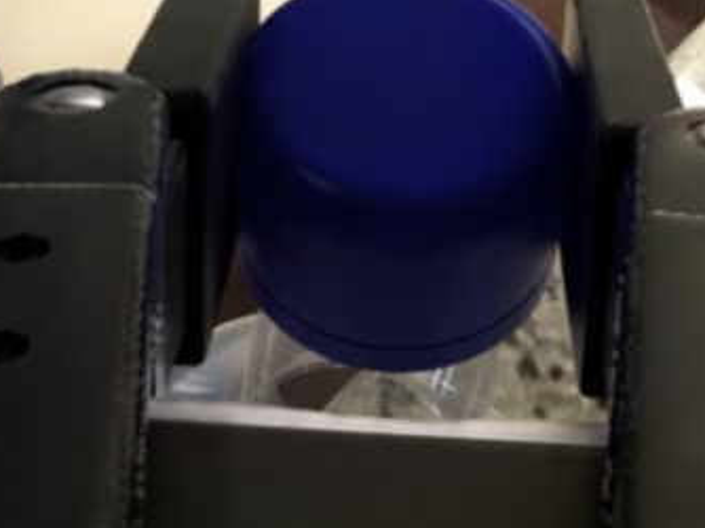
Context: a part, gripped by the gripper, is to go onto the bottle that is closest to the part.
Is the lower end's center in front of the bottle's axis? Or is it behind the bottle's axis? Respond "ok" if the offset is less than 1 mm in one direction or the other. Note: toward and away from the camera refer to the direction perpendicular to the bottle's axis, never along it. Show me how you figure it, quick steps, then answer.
Lower end at [396, 231], bottle at [375, 352]
Gap along the axis ≈ 17.2 mm
Pushed straight on, it lands at [372, 329]
Its miss has a component of 21.3 px away from the viewer
Scale that way ≈ 8.72 px/mm
Offset = 21.3 / 8.72 = 2.4 mm
Answer: Behind
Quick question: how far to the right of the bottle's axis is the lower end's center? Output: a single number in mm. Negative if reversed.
-0.8
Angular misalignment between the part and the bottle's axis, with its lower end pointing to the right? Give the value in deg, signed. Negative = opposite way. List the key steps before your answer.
Lower end at [396, 231]
20 mm back along its center line: [404, 93]
If it were straight, that would be at [429, 95]
The difference has a component of 24.9 px to the left
At about 11.79 px/mm, that's 24.9 / 11.79 = 2.1 mm
Its rear end leans asin(2.1 / 20) = 6° that way, so its lower end points to the right
Answer: 6
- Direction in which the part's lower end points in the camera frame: [-0.04, 0.72, 0.69]
